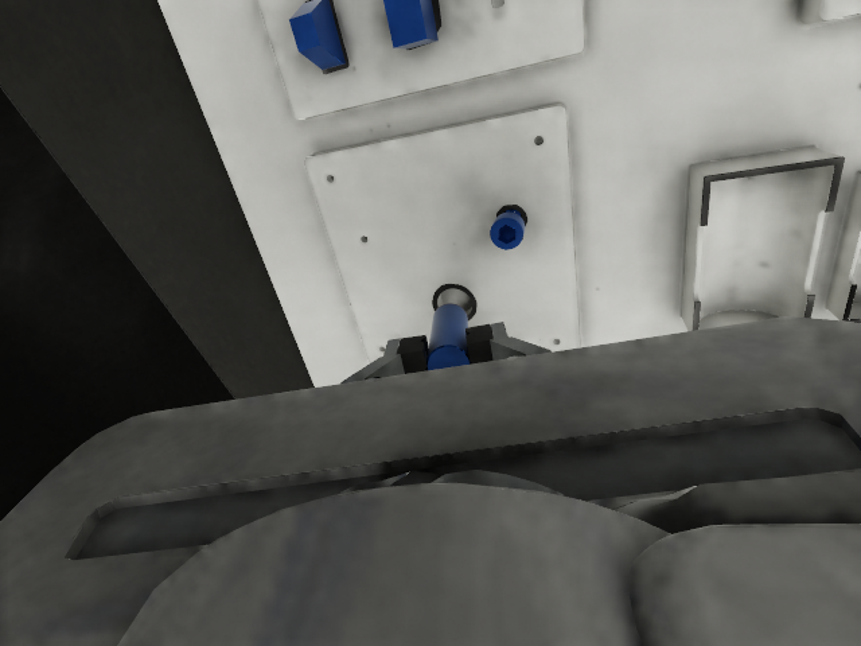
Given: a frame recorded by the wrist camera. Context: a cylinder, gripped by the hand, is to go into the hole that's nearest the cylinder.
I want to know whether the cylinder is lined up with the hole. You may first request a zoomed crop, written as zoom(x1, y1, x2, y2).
zoom(360, 280, 510, 430)
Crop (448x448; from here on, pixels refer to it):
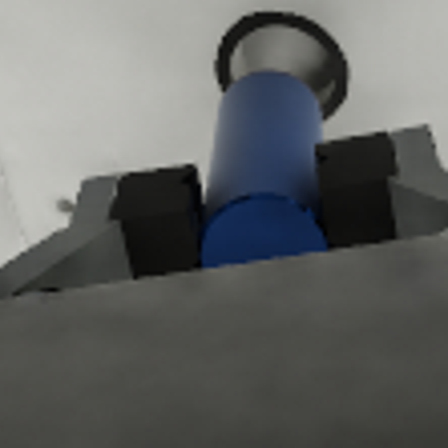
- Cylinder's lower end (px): (269, 117)
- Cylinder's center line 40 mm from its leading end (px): (264, 219)
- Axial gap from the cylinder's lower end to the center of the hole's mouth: 11 mm
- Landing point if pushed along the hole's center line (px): (283, 85)
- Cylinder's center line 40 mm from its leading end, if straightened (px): (203, 268)
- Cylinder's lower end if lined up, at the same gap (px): (268, 105)

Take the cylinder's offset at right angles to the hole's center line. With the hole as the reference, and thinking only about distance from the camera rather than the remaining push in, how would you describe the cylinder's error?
Further from the camera than the target

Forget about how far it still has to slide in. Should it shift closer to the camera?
Yes

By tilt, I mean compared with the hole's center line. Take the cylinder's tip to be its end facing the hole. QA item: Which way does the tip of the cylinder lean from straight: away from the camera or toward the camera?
The tip leans 15° away from the camera.

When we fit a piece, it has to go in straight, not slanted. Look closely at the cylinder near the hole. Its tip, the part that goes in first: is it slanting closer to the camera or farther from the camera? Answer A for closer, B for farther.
B

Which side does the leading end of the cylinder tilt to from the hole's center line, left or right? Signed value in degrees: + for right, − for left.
-7
